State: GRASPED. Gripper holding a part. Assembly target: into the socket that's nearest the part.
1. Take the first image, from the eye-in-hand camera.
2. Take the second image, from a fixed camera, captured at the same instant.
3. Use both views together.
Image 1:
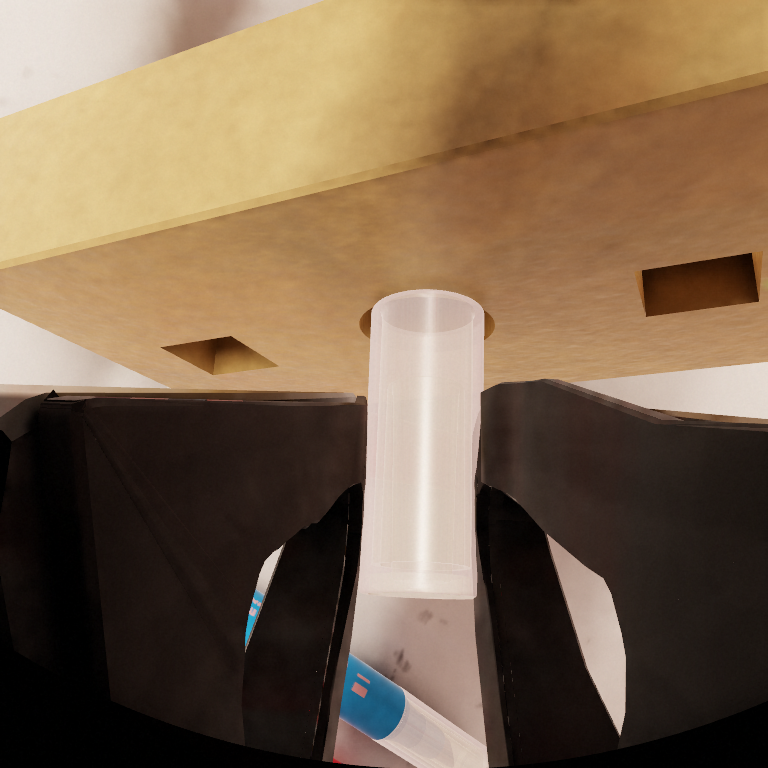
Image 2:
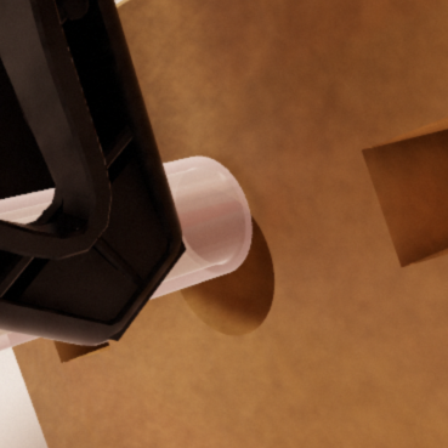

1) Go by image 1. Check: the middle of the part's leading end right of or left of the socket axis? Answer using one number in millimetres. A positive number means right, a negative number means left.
0.1
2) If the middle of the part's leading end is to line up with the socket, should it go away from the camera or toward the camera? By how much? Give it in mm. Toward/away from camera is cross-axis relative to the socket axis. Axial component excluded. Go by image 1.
Away, 6.5 mm
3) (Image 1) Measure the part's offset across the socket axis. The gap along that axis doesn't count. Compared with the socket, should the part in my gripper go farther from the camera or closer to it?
It should go farther from the camera.
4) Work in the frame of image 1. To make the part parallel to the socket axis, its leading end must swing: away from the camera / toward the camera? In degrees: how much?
Away, 0.3°
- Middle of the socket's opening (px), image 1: (426, 327)
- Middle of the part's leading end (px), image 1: (427, 314)
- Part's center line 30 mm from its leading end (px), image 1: (422, 540)
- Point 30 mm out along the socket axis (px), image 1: (422, 538)
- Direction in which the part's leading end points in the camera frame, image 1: [0.04, -0.94, 0.32]
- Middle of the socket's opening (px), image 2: (219, 263)
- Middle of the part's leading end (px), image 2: (209, 215)
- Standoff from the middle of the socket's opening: 1.0 mm
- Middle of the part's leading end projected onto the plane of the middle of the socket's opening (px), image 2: (215, 213)
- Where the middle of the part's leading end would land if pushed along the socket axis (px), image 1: (427, 307)
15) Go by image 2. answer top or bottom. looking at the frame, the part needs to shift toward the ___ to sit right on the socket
bottom
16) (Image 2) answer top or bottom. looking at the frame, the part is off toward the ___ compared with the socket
top
